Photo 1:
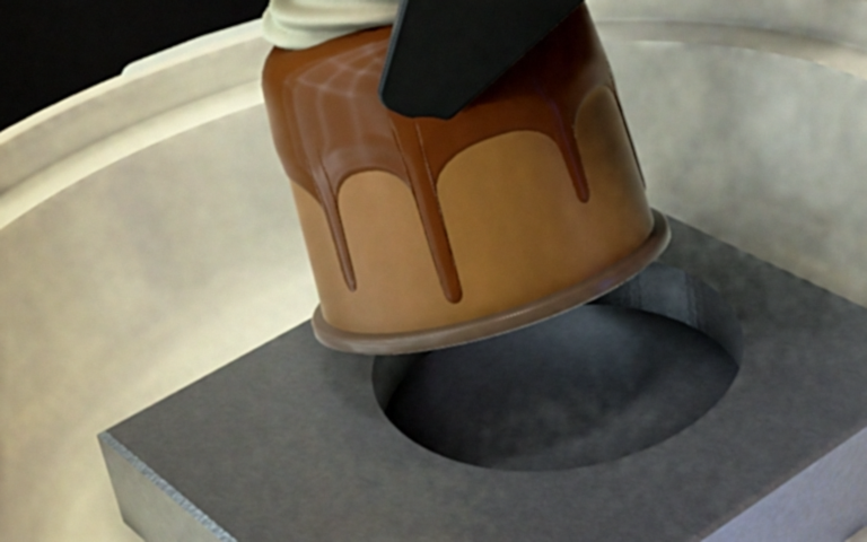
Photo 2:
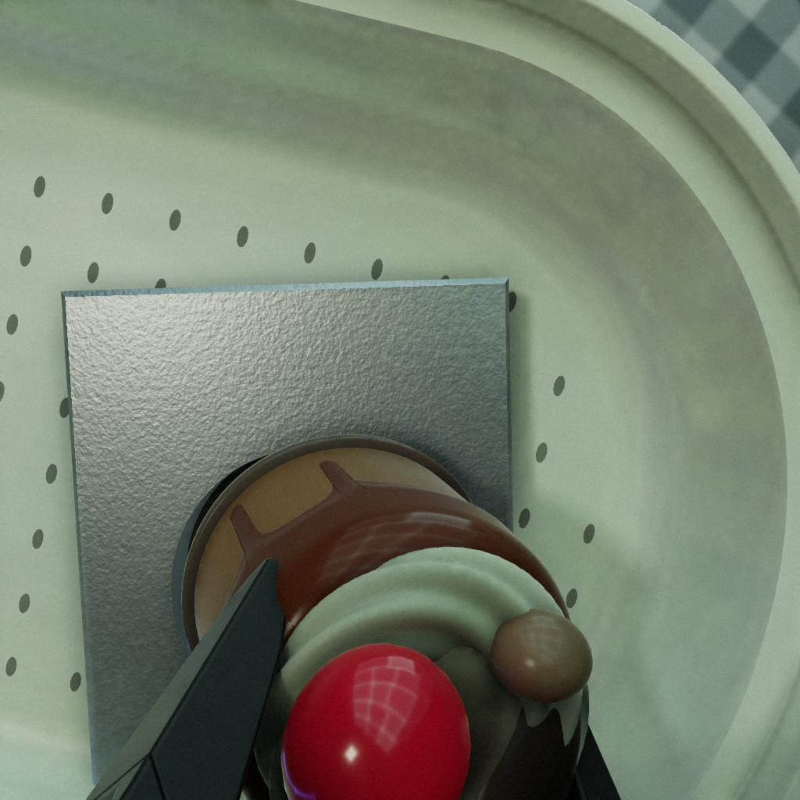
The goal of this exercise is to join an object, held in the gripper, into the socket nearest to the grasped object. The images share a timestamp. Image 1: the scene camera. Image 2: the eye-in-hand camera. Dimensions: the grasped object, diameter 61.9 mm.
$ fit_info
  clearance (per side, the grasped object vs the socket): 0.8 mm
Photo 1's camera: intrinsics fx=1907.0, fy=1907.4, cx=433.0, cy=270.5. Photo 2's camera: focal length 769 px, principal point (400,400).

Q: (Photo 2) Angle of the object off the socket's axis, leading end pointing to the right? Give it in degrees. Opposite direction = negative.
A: -18
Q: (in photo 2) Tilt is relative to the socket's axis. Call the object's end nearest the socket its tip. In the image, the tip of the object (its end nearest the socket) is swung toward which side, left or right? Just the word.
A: left
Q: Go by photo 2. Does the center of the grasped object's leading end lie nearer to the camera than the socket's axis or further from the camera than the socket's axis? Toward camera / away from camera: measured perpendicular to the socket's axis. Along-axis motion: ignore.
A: Nearer
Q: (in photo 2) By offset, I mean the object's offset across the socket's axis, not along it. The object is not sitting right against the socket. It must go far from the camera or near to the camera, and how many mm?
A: Far from the camera, by 8 mm.
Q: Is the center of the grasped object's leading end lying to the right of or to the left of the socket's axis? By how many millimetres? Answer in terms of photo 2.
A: 5 mm right
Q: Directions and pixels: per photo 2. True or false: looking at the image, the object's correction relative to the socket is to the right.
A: False
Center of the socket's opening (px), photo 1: (555,352)
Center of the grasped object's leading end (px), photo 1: (492,284)
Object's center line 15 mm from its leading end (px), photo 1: (467,201)
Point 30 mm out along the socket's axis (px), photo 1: (534,203)
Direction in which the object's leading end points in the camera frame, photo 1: [0.29, 0.92, 0.25]
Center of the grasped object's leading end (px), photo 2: (341,584)
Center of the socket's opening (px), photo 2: (315,590)
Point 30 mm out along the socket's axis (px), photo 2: (296,644)
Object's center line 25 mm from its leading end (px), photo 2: (376,635)
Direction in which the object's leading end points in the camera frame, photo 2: [-0.31, -0.13, 0.94]
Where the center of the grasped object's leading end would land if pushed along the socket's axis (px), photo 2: (346,563)
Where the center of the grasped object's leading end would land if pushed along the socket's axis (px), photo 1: (502,352)
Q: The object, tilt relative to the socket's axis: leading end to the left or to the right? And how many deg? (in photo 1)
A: 8° right
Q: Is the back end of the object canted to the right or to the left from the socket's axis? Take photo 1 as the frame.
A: Left
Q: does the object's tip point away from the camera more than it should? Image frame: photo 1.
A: no
